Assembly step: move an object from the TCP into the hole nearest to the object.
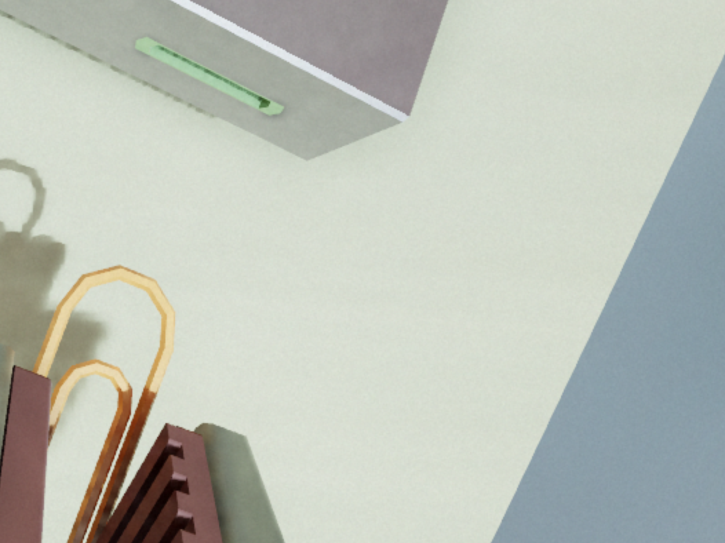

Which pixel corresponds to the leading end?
(137, 272)
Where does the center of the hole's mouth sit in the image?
(210, 77)
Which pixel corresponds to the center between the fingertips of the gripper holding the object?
(59, 507)
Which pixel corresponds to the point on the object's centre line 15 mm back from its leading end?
(72, 443)
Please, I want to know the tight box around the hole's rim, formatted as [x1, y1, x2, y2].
[145, 42, 274, 110]
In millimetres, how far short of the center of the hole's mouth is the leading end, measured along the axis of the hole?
18 mm
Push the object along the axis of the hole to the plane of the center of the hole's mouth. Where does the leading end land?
(210, 68)
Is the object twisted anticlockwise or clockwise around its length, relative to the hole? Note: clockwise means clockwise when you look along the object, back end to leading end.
anticlockwise
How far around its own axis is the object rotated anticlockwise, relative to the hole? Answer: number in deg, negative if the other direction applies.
4
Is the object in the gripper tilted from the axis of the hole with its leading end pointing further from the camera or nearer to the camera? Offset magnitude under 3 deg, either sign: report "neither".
nearer
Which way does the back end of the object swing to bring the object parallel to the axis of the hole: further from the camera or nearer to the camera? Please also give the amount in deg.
5 deg nearer
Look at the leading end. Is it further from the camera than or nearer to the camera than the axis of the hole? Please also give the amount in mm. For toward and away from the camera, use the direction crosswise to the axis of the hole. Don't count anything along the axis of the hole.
2 mm nearer
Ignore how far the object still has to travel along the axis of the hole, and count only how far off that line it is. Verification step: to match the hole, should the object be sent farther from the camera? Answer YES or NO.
YES
